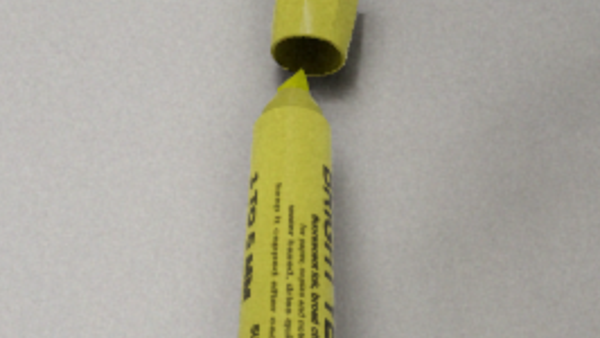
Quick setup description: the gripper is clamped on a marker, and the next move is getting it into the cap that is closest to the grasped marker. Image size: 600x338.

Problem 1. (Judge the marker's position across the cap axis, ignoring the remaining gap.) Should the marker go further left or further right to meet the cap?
right
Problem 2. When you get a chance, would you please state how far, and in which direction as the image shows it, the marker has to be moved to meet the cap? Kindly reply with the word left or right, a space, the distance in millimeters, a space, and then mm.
right 2.0 mm
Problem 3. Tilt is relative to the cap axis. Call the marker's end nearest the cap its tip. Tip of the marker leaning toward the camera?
No
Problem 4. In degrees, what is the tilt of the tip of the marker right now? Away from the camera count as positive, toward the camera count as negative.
+11°
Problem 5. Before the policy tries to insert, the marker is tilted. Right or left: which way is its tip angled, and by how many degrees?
Left, 5 degrees
